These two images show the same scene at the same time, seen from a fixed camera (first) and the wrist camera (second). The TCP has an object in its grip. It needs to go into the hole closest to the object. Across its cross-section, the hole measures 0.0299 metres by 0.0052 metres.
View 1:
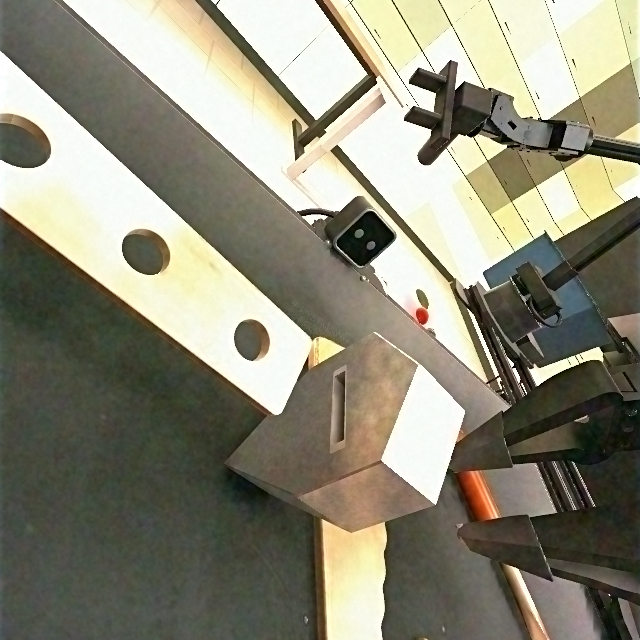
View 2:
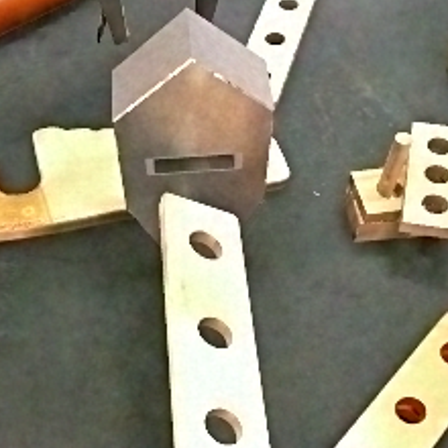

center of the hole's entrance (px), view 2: [194, 163]

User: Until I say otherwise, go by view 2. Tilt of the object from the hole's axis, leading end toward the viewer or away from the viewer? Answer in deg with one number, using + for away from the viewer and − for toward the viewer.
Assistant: 0
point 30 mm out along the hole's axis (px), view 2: [199, 223]
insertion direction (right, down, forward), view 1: [0.65, 0.62, 0.44]
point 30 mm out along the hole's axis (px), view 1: [277, 352]
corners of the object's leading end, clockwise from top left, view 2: [163, 190], [236, 214], [231, 225], [159, 202]
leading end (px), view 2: [198, 208]
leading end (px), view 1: [293, 378]
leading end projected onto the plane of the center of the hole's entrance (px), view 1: [331, 409]
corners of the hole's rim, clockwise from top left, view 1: [334, 376], [345, 370], [344, 439], [331, 445]
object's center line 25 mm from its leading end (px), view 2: [204, 260]
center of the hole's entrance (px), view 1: [338, 405]

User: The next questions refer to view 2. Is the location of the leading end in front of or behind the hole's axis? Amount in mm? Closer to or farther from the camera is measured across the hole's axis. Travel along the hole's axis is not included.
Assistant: 3 mm behind

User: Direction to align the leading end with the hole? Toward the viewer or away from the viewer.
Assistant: toward

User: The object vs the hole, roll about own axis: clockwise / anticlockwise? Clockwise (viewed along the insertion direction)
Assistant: clockwise
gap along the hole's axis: 19 mm
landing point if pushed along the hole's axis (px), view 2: [195, 172]

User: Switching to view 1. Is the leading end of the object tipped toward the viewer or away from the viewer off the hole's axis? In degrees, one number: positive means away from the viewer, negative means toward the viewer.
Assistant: 1
